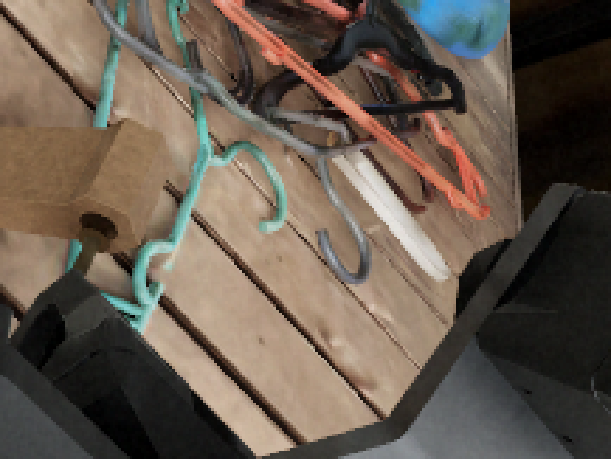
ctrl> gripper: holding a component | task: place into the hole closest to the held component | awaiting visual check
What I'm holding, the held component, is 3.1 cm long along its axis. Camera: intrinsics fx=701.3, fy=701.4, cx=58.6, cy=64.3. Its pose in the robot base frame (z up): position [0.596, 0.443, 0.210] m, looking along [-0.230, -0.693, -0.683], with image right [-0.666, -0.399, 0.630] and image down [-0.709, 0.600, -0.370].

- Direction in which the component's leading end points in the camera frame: [0.38, -0.54, 0.75]
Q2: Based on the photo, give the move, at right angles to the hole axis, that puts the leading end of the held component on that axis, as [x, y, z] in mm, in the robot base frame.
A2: [1.8, 0.0, 2.5]
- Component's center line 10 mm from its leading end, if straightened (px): [84, 260]
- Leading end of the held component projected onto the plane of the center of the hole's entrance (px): [97, 232]
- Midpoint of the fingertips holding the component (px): [67, 292]
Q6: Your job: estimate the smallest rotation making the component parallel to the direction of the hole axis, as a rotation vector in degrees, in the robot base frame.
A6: [-4, 0, 2]
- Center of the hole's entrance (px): [98, 226]
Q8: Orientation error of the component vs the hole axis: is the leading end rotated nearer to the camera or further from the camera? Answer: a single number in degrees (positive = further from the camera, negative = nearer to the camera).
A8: 5
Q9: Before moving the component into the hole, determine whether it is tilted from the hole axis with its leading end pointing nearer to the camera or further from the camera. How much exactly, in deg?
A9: Further, 5°
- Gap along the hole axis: 0.5 mm
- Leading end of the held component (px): [96, 233]
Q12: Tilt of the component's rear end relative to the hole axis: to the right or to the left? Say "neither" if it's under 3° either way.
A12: neither
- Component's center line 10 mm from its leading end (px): [84, 258]
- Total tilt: 5°
